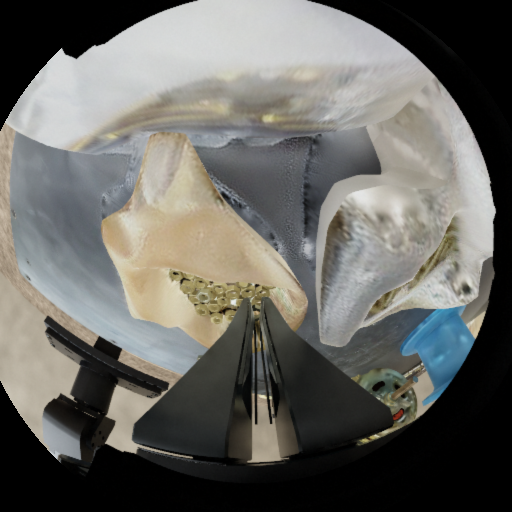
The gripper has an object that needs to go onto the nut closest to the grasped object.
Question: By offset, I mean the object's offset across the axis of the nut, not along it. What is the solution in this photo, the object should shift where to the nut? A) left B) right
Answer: A
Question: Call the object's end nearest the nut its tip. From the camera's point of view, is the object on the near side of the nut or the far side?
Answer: The near side.
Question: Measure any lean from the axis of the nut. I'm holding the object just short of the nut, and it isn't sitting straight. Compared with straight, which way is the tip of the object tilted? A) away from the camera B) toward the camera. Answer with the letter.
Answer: A
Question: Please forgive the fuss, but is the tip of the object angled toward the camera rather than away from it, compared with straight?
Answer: No
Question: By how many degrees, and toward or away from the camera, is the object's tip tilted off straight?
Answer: 18 degrees, away from the camera.
